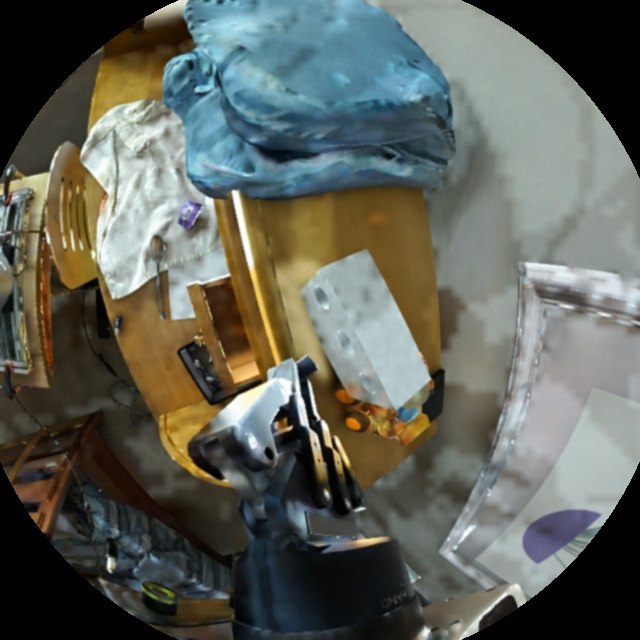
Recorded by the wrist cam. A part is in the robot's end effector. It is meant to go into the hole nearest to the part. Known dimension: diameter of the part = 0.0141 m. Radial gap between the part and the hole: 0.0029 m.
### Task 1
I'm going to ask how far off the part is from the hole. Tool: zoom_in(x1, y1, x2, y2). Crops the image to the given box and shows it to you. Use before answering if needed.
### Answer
zoom_in(270, 300, 380, 410)
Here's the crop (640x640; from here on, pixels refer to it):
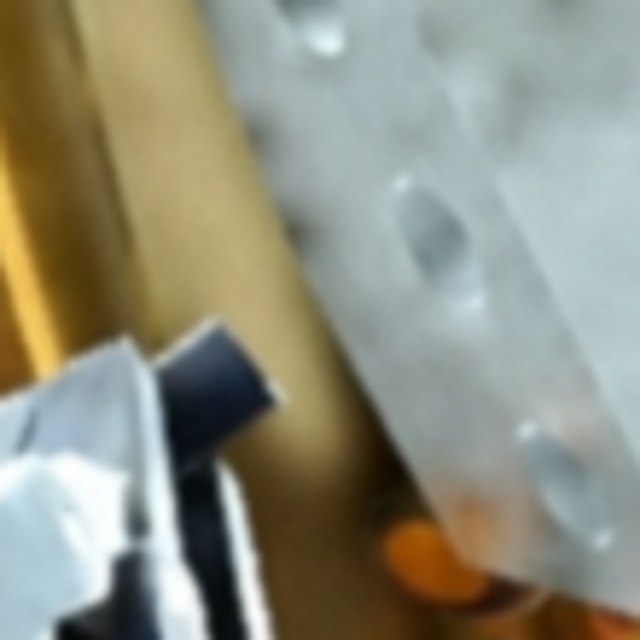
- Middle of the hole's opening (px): (436, 243)
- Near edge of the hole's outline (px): (463, 227)
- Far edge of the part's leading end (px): (250, 357)
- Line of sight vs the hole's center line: 67 deg
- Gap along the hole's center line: 29.0 mm
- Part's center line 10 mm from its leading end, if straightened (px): (187, 396)

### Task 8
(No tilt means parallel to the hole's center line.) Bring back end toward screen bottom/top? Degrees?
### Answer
Toward screen top, 6°

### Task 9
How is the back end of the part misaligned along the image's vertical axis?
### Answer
Tilted down

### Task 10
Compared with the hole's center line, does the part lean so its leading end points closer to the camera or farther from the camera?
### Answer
Closer

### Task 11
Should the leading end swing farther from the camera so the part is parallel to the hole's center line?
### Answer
Yes

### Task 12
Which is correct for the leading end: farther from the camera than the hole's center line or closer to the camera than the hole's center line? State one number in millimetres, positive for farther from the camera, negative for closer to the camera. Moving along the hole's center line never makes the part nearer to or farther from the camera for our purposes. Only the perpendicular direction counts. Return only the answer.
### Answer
4.7

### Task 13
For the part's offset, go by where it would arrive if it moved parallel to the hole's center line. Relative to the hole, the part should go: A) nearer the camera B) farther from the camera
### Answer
A
